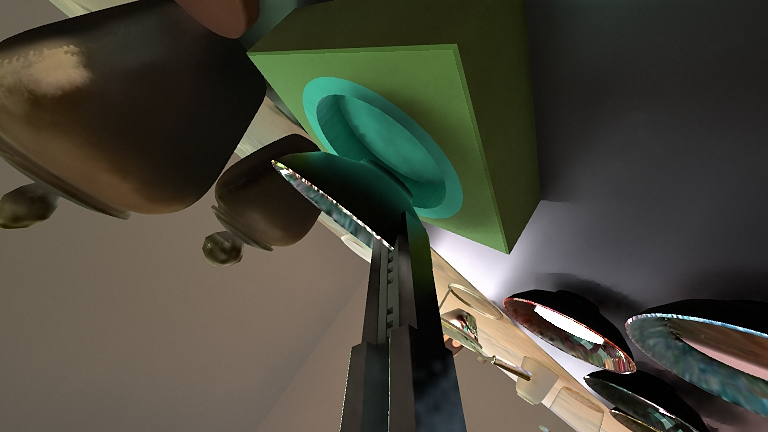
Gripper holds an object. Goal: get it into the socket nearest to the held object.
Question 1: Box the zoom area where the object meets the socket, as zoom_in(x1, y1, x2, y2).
zoom_in(300, 0, 600, 300)
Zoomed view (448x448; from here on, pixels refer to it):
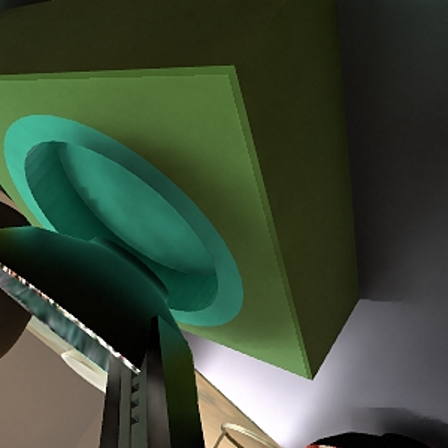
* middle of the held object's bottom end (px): [130, 269]
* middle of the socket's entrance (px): [117, 237]
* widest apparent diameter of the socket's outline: 239 px
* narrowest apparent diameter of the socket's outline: 98 px
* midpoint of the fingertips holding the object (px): [149, 345]
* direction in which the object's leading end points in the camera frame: [0.61, -0.78, 0.16]
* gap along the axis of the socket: 7.1 mm
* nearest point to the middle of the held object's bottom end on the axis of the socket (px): [104, 254]
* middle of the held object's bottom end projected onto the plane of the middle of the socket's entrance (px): [143, 252]

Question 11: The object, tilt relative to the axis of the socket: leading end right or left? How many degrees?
right, 1 deg

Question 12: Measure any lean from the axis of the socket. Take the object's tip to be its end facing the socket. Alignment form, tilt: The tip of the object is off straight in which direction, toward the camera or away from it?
The tip is off straight by 7° toward the camera.

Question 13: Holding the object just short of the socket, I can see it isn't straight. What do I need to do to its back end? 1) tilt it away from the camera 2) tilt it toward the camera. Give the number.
2

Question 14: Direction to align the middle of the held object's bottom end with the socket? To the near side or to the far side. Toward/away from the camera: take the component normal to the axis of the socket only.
far side
